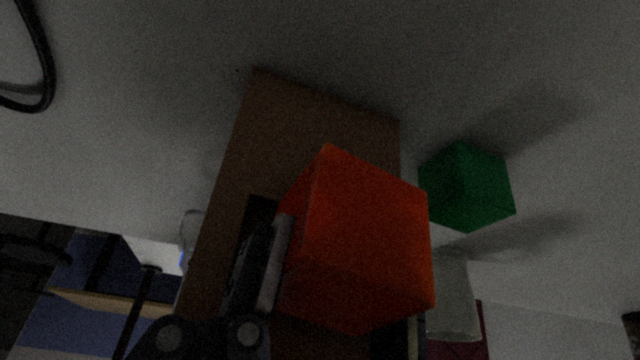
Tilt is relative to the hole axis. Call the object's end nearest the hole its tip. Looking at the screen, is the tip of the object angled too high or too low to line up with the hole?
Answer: Too low
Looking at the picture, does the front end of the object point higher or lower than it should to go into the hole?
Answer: lower
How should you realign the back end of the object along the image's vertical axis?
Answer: Tilt it down
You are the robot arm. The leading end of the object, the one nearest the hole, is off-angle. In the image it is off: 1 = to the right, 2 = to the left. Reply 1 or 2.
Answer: 2
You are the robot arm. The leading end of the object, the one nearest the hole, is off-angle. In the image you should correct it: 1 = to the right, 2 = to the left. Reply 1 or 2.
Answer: 1
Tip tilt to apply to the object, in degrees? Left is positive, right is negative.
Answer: -6°
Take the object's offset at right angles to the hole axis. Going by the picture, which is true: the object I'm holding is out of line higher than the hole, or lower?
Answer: lower
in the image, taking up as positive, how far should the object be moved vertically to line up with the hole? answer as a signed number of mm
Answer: +9.5 mm
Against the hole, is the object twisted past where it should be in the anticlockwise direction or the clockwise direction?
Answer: clockwise
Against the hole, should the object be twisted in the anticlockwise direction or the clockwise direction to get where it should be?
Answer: anticlockwise
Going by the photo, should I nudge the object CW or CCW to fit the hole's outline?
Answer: Nudge it 6° CCW.
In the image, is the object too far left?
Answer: No
